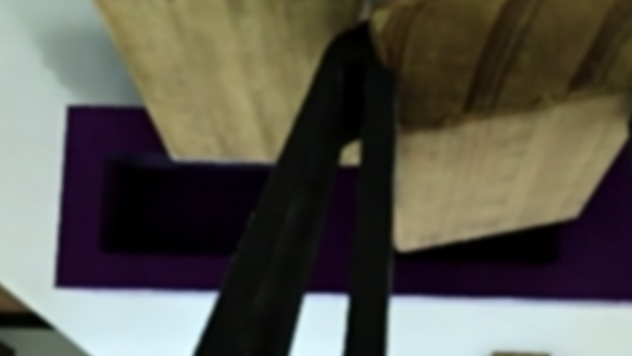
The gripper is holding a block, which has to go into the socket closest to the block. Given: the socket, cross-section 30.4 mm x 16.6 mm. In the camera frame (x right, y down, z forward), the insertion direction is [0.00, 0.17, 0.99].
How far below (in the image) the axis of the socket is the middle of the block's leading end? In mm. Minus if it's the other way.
-2.9
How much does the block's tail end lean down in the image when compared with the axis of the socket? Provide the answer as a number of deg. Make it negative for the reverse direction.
-8.3
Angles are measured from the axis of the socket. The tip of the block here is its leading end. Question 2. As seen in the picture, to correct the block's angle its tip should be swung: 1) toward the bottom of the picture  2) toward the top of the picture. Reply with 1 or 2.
2
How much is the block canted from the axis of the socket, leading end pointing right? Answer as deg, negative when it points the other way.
1.4
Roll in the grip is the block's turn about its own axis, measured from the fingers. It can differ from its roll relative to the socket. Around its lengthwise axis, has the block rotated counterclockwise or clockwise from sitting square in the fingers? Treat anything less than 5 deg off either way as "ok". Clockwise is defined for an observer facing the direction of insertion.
Counterclockwise
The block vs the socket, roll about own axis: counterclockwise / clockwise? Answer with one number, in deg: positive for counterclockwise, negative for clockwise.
12.5
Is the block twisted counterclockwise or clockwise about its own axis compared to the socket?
Counterclockwise
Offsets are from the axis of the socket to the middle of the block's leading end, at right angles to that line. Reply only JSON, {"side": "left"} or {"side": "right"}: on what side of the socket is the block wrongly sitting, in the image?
{"side": "right"}
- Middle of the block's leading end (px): (476, 189)
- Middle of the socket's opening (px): (466, 211)
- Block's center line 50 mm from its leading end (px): (507, 72)
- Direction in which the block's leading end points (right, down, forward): [0.02, 0.31, 0.95]
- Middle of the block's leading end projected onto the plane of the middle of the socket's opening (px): (473, 193)
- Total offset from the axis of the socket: 3.1 mm
